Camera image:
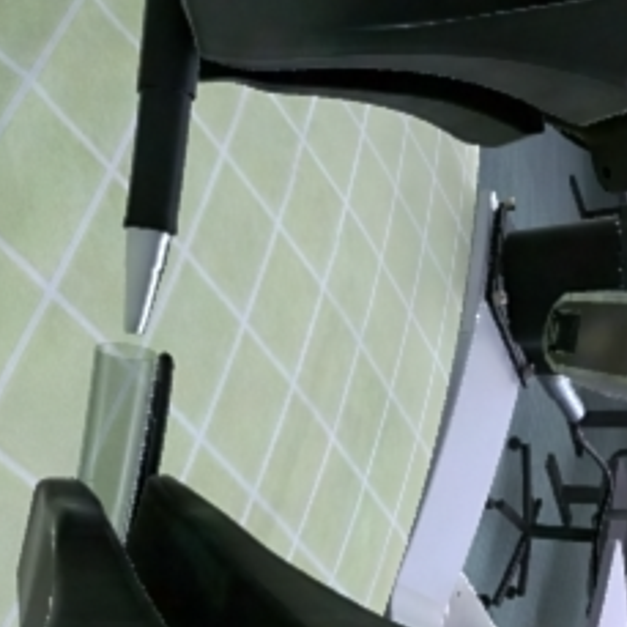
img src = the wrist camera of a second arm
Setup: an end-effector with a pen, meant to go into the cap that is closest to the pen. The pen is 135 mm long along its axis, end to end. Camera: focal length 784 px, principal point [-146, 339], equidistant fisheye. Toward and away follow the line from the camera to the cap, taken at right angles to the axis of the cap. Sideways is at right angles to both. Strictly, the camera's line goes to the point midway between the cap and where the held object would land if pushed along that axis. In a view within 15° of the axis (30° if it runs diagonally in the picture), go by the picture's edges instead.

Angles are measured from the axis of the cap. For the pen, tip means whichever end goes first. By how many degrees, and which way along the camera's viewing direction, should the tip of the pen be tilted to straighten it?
11° away from the camera

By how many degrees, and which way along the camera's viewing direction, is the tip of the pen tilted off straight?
11° toward the camera

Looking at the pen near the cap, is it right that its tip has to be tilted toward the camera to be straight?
No

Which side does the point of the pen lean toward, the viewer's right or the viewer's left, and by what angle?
The viewer's left, 2°

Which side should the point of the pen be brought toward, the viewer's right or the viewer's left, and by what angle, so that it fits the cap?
The viewer's right, 2°

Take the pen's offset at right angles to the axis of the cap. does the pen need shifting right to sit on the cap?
no
